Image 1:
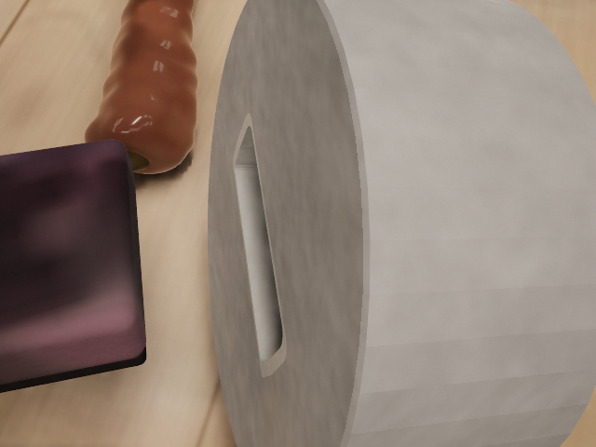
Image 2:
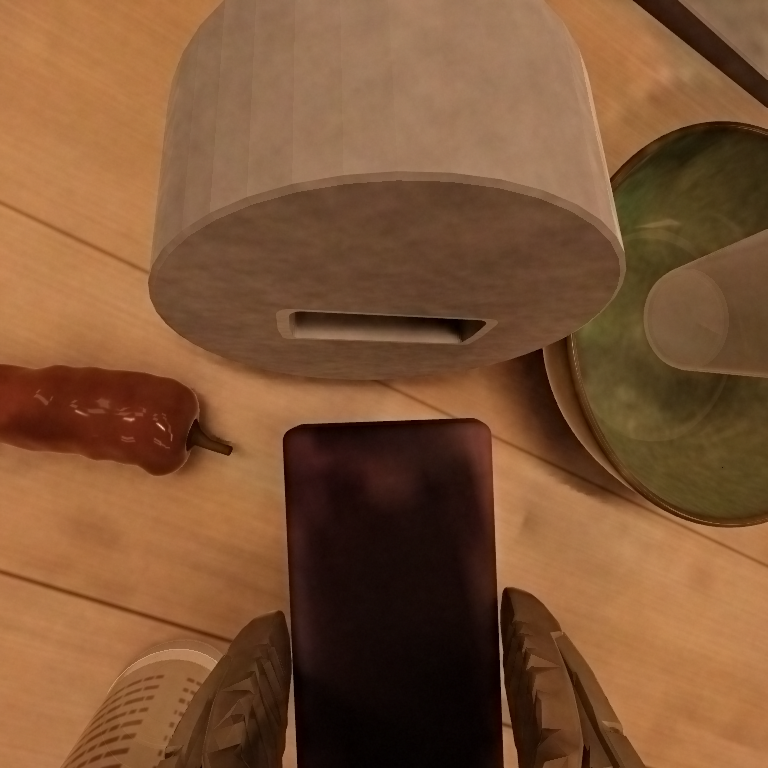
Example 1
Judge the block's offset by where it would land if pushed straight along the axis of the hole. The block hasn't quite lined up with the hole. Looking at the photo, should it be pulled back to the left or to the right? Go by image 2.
It should be pulled back to the right.
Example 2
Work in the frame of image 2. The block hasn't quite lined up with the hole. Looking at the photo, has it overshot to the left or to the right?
It has overshot to the left.
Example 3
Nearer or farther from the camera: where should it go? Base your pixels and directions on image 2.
nearer
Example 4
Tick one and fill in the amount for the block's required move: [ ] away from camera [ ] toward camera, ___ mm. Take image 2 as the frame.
Toward camera, 1.5 mm
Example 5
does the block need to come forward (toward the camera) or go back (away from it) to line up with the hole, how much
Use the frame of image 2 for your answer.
forward, 1.5 mm
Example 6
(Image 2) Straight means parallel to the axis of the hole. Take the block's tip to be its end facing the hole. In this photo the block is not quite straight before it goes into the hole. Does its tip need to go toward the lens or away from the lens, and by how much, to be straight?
Away from the lens, 14.5°
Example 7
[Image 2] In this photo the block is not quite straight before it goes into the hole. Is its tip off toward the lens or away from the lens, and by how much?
Toward the lens, 14.5°
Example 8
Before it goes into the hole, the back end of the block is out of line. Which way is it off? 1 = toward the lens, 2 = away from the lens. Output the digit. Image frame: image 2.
2
